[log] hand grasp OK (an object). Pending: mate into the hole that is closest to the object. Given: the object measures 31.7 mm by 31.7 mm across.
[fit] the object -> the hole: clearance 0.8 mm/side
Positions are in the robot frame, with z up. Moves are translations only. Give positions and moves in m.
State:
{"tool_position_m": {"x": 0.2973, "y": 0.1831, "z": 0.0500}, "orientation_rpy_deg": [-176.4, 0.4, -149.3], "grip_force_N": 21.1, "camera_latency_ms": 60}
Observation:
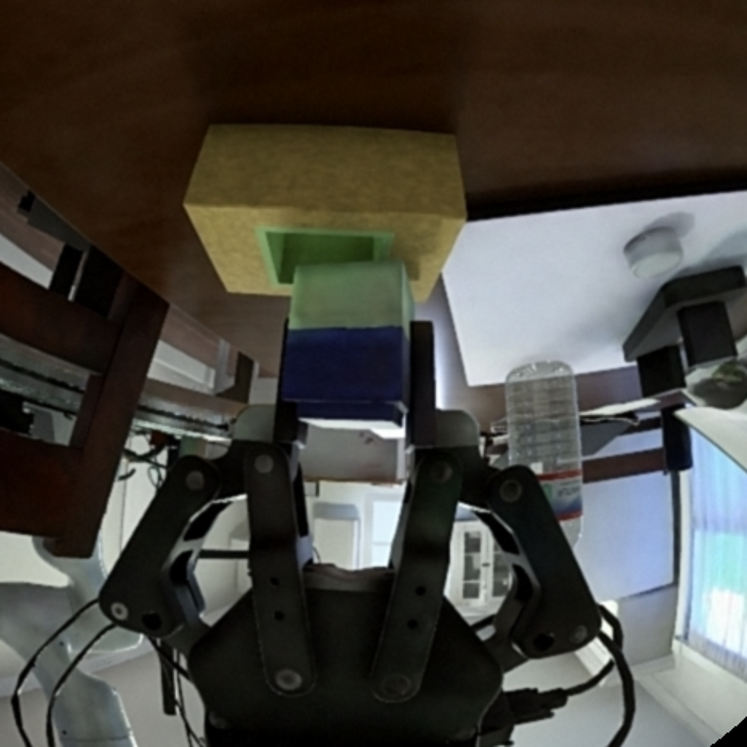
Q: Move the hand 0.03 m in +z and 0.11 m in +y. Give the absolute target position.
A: {"x": 0.2973, "y": 0.2931, "z": 0.0800}
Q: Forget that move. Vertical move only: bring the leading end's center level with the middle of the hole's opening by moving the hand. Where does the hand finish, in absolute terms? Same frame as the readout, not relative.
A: {"x": 0.2973, "y": 0.1831, "z": 0.0450}
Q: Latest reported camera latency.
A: 60 ms
